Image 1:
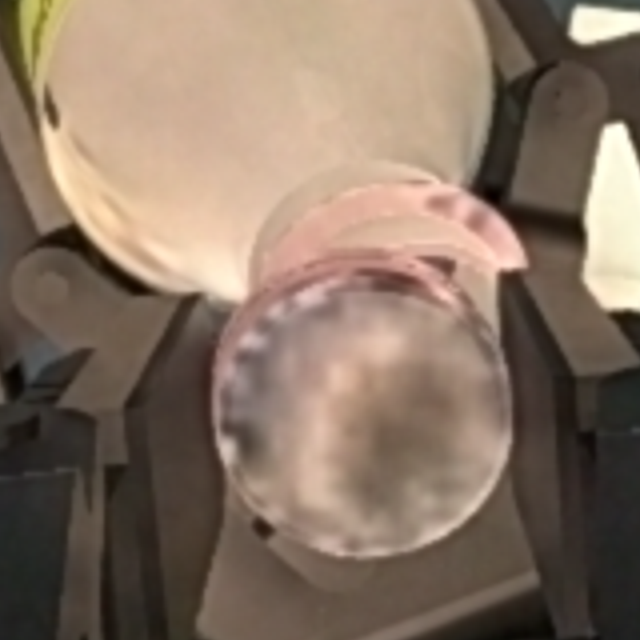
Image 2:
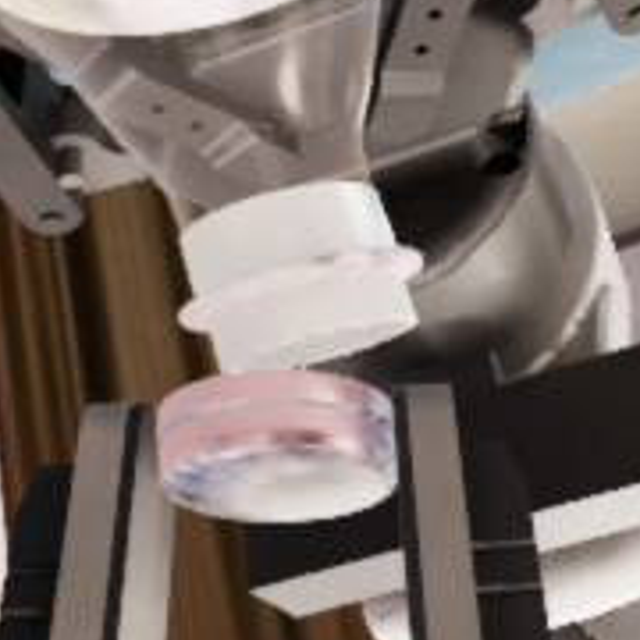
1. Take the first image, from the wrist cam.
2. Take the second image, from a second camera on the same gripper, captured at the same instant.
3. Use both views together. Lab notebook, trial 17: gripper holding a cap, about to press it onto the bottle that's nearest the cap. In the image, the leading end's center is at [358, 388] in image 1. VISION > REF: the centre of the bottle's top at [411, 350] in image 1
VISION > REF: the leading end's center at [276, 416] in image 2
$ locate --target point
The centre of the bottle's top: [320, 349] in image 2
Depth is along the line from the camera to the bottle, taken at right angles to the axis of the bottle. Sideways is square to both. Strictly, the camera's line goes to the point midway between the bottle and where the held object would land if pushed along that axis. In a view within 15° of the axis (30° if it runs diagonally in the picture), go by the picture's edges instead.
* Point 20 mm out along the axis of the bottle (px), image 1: [469, 470]
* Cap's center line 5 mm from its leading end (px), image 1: [358, 405]
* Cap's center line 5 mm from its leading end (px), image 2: [276, 459]
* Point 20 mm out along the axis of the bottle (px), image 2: [363, 523]
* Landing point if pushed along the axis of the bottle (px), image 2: [265, 363]
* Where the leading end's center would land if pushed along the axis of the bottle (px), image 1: [344, 353]
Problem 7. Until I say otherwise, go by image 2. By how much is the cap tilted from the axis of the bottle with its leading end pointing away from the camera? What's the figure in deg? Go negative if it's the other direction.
16
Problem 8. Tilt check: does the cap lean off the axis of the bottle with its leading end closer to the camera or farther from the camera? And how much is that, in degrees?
Farther, 16 degrees
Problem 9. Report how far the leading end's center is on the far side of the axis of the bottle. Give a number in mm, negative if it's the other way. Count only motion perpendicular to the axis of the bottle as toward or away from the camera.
-0.7
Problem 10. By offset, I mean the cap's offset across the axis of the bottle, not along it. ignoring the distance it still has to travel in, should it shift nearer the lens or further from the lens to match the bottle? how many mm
further from the lens, 0.7 mm
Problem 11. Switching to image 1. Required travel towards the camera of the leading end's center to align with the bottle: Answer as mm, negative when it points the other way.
-3.0
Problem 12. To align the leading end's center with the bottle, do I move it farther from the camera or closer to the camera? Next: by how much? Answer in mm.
Farther, 3.0 mm
